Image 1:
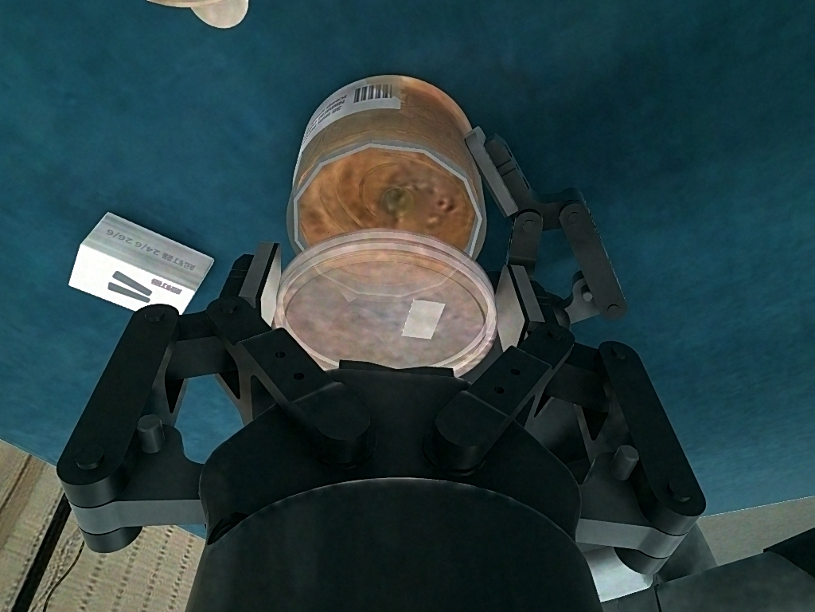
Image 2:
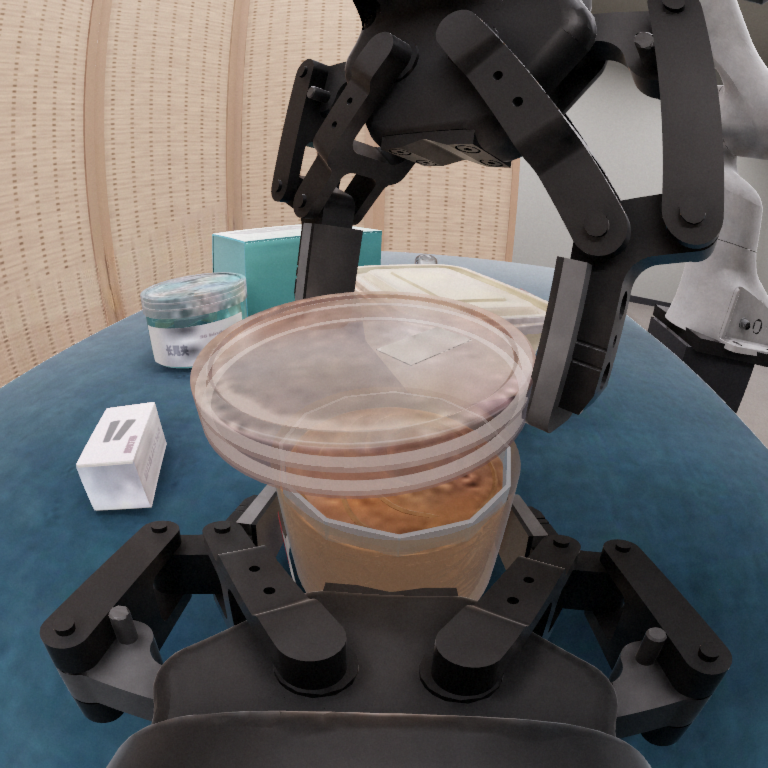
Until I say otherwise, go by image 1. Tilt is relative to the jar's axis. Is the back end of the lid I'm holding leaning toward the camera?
No.
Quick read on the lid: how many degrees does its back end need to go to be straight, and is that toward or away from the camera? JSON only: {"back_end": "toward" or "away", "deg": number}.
{"back_end": "toward", "deg": 4}
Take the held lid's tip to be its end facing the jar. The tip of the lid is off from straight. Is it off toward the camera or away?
toward
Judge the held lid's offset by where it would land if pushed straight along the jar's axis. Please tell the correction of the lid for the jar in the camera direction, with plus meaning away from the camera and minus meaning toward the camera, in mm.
-16.2 mm
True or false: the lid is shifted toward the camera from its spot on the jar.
False
